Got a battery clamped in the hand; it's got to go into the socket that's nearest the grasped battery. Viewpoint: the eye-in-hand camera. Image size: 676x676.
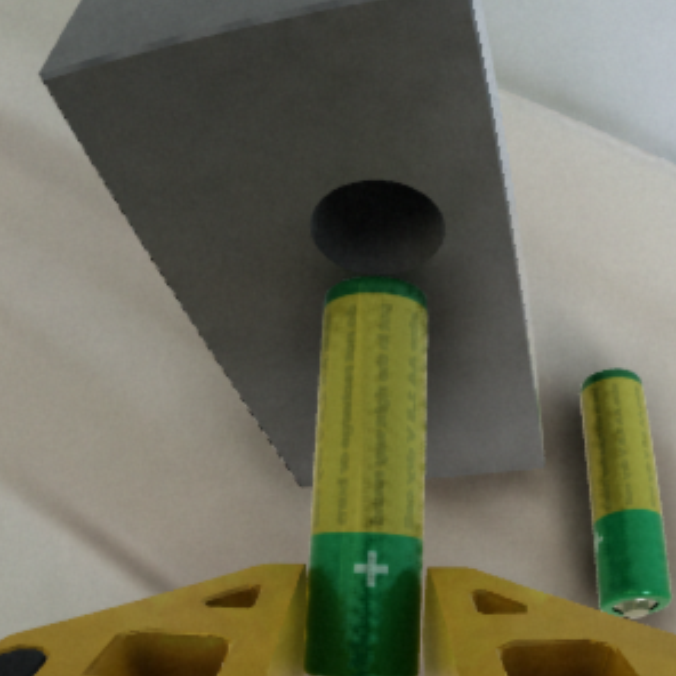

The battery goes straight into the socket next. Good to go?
No. Tilt the battery's back end 16° nearer to the camera, pivoting on its leading end. Shift the battery 9.4 mm nearer to the camera. Then guide it straight in.
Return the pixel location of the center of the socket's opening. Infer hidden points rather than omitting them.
[377, 230]
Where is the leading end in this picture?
[376, 292]
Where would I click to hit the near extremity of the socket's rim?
[379, 179]
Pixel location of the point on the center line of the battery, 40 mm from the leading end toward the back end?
[364, 603]
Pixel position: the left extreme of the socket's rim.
[309, 227]
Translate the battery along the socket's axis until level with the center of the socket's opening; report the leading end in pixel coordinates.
[377, 279]
